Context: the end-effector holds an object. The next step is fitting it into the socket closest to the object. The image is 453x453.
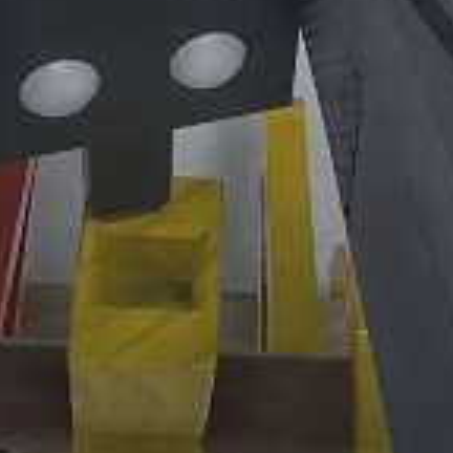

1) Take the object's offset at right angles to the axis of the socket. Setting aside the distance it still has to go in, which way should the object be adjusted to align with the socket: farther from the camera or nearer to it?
Nearer

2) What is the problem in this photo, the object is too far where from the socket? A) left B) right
A

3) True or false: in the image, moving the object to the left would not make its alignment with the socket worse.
False

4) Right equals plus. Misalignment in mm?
-2 mm

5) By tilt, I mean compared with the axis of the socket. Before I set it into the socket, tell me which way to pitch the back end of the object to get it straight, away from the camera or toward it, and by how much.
Toward the camera by 14°

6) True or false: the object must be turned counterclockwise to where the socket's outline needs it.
False
